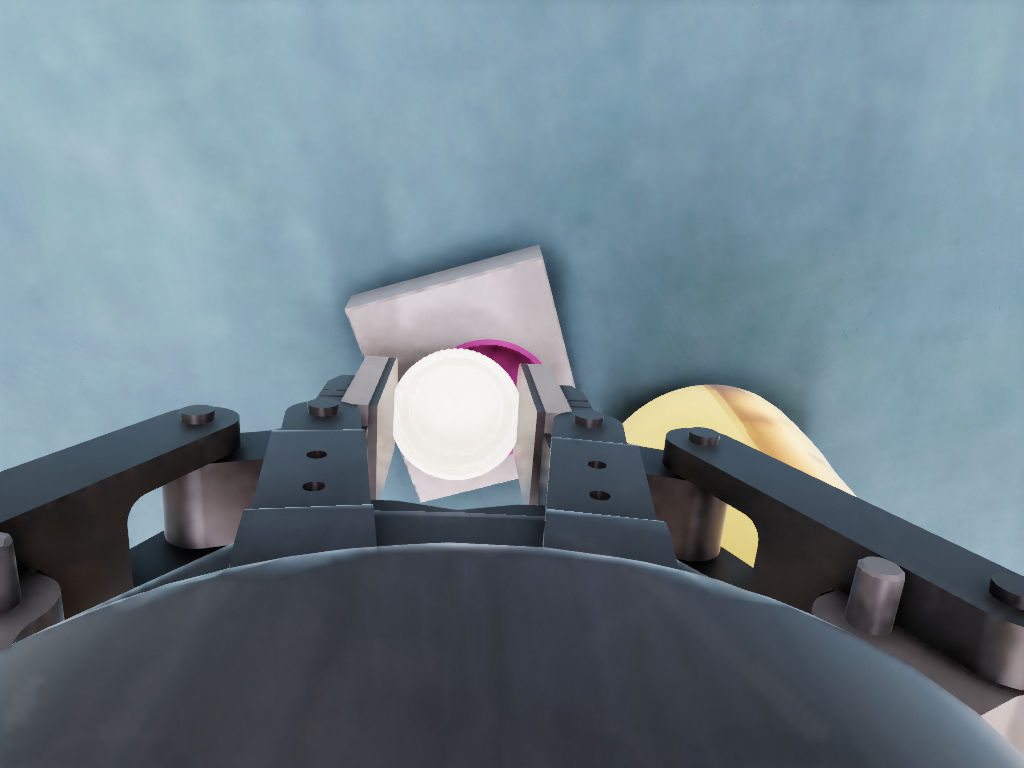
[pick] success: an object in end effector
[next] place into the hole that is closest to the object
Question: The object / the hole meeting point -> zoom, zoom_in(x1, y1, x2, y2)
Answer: zoom_in(300, 330, 590, 620)
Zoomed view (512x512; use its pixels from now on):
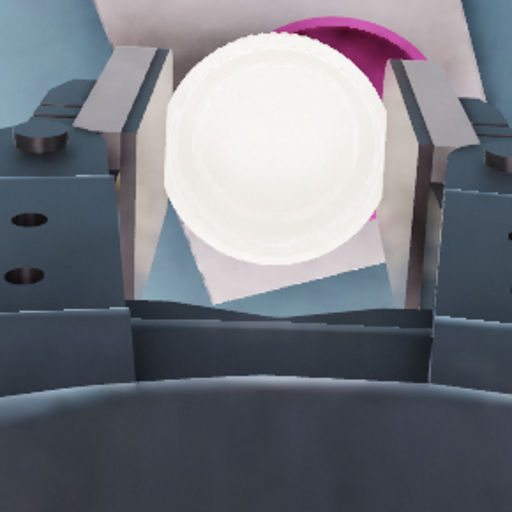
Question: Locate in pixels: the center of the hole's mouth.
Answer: [331, 125]
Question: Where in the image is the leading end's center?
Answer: [276, 138]
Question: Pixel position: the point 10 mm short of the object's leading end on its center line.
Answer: [276, 150]
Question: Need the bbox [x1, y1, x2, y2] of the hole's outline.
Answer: [224, 26, 439, 218]
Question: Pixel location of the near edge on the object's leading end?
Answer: [276, 31]
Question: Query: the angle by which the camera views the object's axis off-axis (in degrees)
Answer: 9
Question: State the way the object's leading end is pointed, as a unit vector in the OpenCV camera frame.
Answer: [-0.08, -0.12, 0.99]
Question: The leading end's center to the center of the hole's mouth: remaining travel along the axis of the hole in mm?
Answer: 7.2 mm
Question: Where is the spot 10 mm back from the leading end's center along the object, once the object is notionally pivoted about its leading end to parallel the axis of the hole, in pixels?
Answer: [274, 174]
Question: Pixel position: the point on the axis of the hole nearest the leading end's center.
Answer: [332, 149]
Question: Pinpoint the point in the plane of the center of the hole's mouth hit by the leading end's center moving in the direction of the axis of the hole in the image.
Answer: [277, 114]
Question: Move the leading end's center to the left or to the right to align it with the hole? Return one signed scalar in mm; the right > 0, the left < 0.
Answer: +7.7
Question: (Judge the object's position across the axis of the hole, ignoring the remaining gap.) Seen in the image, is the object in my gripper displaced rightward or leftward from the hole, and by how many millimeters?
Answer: Leftward, 7.7 mm
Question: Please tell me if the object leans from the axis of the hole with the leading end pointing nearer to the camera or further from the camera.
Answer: further
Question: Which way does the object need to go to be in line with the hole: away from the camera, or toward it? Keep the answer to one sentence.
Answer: It needs to go away from the camera.
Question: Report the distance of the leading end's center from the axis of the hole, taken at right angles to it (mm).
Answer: 7.9
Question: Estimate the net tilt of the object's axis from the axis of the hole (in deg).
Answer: 19
